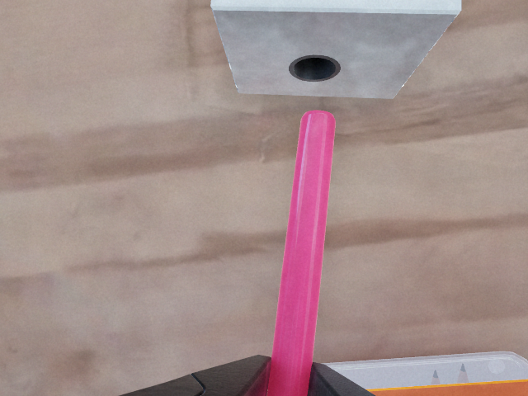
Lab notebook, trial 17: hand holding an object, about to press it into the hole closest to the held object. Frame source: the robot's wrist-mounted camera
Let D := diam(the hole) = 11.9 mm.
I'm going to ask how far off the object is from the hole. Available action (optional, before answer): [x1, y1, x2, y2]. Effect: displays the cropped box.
[200, 40, 450, 290]
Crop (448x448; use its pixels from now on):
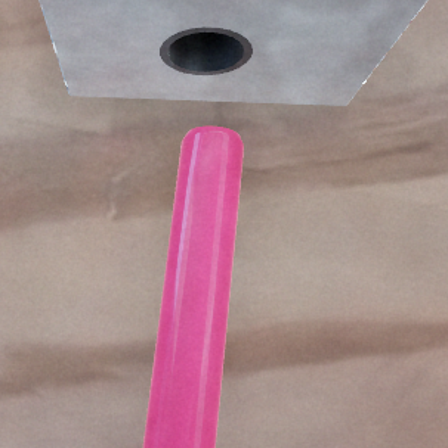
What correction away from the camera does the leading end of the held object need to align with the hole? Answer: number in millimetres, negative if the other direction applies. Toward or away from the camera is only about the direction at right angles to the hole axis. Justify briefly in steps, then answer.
Leading end at [213, 136], hole at [205, 53]
Gap along the axis ≈ 14.1 mm
Pushed straight in, it lands at [217, 50]
Its miss has a component of 2.7 px towards the camera
Scale that way ≈ 3.32 px/mm
Offset = 2.7 / 3.32 = 0.8 mm
Final answer: 0.8
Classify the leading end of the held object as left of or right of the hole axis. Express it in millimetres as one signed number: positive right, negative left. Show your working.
Leading end at [213, 136], hole at [205, 53]
Gap along the axis ≈ 14.1 mm
Pushed straight in, it lands at [217, 50]
Its miss has a component of 11.9 px right
Scale that way ≈ 6.42 px/mm
Offset = 11.9 / 6.42 = 1.9 mm
Final answer: 1.9
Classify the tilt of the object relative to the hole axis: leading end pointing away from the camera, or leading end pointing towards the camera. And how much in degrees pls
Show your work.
If it were straight, the object would be seen about 68° from end-on
It's seen about 69° from end-on
Its rear end leans 69 - 68 = 1° away from the camera, so its leading end points towards the camera
Final answer: Towards, 1°
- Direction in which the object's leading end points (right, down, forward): [0.12, -0.99, 0.10]
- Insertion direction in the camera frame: [0.07, -0.99, 0.12]
